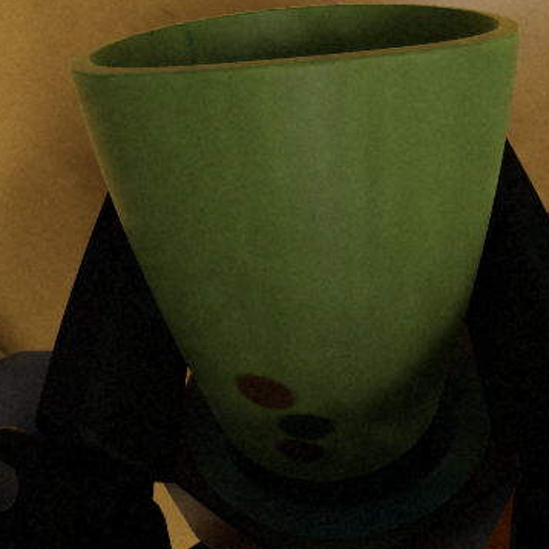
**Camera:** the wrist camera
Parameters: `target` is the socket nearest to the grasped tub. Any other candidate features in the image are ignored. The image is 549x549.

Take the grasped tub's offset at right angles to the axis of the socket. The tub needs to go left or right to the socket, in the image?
Right

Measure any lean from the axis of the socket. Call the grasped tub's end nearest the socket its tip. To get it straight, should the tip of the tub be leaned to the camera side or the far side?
Lean it 5° to the camera side.

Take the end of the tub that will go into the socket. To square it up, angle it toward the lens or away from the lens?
Toward the lens

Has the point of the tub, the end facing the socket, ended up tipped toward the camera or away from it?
Away from it
